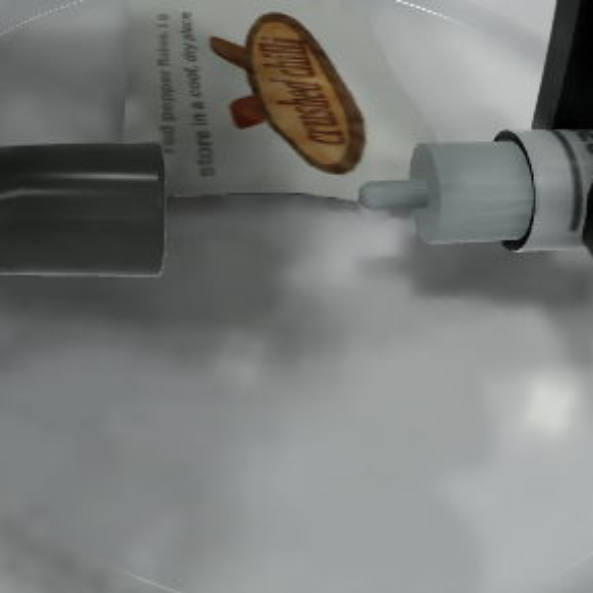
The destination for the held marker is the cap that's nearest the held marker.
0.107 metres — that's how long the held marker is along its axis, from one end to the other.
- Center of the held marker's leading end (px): (357, 197)
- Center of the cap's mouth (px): (162, 209)
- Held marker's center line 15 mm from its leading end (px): (481, 191)
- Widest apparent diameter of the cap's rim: 107 px
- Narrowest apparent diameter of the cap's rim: 5 px
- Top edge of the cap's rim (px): (162, 155)
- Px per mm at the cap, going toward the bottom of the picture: 8.9
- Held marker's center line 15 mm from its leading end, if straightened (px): (478, 204)
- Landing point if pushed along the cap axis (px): (163, 191)
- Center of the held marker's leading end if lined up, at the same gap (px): (350, 214)
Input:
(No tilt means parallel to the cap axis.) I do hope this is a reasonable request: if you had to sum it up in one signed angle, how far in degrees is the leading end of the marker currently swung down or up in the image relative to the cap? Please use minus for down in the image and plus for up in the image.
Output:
-6°
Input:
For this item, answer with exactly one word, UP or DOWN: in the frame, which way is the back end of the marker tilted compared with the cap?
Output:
UP
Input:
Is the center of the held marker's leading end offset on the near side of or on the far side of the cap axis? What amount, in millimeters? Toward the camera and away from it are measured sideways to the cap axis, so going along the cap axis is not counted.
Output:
Can't tell exactly from this view: somewhere between 7 mm to the near side and 14 mm to the far side. A closer look or another angle would help.
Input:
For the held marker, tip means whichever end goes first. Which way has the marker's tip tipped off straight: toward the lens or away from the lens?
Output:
Away from the lens, by 4°.
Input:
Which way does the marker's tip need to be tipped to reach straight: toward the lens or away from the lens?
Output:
Toward the lens, by 4°.
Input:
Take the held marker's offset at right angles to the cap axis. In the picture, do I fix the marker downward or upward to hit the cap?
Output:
Fix it downward in the picture.
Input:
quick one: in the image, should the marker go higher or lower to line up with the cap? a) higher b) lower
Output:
b
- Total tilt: 7°
